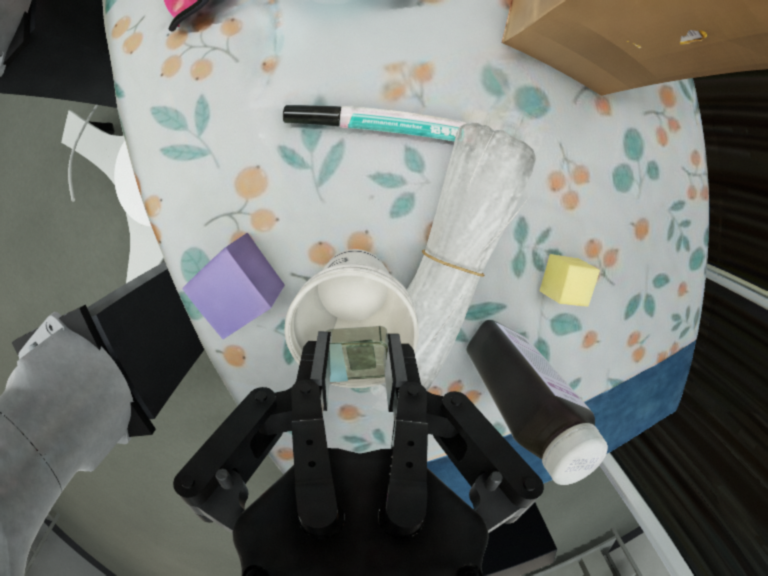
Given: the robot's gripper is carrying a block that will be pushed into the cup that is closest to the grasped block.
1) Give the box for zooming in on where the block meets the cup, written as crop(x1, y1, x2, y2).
crop(250, 230, 470, 450)
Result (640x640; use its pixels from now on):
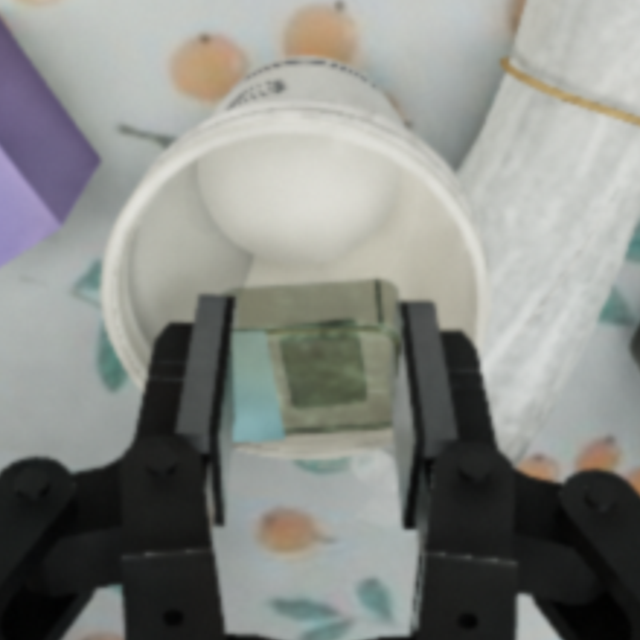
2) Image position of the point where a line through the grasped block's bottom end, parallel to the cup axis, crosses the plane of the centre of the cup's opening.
(313, 324)
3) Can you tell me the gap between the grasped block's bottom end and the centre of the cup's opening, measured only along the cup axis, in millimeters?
4.4
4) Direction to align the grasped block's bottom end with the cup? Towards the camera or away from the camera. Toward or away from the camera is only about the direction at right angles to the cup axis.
towards
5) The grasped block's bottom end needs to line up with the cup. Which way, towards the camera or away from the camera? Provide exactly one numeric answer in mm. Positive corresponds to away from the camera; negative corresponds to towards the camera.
-3.3
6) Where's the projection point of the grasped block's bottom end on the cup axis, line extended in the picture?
(296, 319)
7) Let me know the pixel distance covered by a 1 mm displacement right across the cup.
5.2
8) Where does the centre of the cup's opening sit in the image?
(297, 309)
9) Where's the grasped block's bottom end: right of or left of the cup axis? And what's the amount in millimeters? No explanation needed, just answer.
3.2 mm right
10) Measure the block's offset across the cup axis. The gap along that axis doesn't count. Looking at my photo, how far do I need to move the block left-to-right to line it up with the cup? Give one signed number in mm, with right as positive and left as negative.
-3.2 mm
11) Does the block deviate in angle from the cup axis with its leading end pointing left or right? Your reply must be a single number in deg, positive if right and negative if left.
1
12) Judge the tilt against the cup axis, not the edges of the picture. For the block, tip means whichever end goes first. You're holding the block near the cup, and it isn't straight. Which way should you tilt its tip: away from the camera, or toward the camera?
away
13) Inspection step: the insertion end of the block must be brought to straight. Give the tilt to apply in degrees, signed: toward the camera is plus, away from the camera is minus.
-10°
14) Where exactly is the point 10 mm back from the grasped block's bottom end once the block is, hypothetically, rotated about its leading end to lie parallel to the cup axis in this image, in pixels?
(314, 362)
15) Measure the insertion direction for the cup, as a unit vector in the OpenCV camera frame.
[-0.07, -0.33, 0.94]
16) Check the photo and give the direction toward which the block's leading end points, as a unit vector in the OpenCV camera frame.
[-0.05, -0.49, 0.87]
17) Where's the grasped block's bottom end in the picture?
(313, 335)
